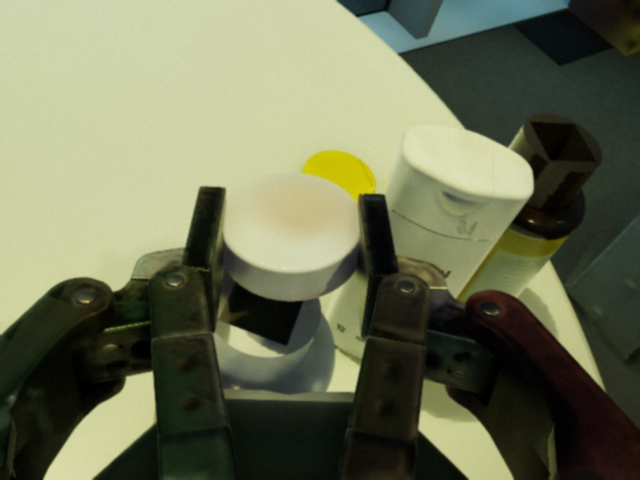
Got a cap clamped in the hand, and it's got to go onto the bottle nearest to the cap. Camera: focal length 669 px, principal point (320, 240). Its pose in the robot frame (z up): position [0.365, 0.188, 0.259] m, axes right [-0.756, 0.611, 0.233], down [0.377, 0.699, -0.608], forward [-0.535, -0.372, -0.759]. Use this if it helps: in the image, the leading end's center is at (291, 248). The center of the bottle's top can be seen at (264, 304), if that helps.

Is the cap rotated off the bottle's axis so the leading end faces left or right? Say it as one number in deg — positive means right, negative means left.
+12
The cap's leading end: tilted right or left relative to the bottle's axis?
Right
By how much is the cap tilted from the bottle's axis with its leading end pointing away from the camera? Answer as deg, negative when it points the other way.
-4
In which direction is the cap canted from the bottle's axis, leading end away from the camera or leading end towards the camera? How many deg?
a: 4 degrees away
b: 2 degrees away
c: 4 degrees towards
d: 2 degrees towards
c
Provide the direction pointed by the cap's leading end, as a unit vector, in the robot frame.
[-0.08, 0.20, -0.98]
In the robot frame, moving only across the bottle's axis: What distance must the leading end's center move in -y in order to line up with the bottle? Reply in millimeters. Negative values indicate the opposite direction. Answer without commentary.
-4.3
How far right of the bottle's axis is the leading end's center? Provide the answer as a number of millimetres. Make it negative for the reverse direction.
+2.3
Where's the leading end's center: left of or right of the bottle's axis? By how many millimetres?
Right, 2.3 mm
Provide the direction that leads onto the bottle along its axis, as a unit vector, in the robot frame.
[0.00, 0.00, -1.00]
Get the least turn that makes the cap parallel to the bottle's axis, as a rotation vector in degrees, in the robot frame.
[-11, -5, 0]
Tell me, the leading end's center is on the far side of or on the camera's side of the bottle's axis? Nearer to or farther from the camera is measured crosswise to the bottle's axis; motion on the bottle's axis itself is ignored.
Far side
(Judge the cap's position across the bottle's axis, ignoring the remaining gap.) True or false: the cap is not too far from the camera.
False
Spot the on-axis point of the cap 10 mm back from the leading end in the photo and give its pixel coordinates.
(291, 223)
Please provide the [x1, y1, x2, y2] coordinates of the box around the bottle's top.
[205, 257, 321, 357]
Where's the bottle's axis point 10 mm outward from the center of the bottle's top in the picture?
(270, 285)
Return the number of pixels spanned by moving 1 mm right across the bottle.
3.4
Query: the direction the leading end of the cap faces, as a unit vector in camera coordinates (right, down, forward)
[-0.04, 0.70, 0.71]
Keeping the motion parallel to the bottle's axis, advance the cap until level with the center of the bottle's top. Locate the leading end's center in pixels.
(279, 281)
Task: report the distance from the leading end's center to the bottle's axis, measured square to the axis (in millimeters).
10.1 mm
